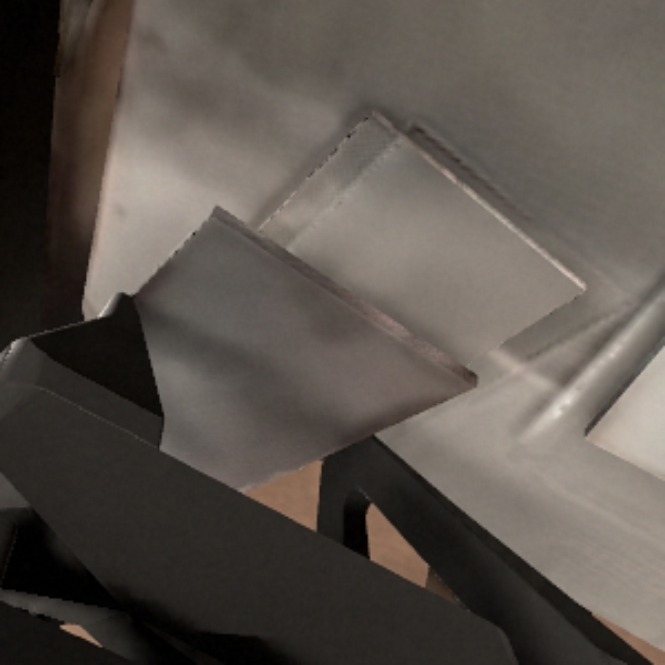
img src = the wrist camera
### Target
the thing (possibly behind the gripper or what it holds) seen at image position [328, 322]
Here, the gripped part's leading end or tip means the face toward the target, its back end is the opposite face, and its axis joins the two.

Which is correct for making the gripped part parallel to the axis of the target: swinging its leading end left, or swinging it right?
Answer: Right
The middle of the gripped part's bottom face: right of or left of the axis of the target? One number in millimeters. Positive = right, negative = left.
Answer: -18
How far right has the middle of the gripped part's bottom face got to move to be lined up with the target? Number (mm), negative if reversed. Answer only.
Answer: 18
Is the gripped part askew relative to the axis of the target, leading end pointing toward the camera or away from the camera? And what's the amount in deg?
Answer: Toward, 8 degrees
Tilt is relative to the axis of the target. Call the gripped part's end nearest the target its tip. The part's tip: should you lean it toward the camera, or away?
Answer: away
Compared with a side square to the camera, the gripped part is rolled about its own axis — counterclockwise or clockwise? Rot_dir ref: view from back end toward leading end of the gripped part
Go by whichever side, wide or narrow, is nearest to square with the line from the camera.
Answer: Clockwise
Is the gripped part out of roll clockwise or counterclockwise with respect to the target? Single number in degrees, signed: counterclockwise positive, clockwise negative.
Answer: -2
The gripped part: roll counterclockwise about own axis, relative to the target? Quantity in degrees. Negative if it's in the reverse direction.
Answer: -2
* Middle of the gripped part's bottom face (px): (208, 390)
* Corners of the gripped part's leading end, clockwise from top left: (216, 204), (478, 375), (204, 504), (28, 400)
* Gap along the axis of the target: 34 mm
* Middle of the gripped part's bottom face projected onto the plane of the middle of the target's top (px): (262, 299)
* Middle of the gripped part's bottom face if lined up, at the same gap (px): (283, 420)
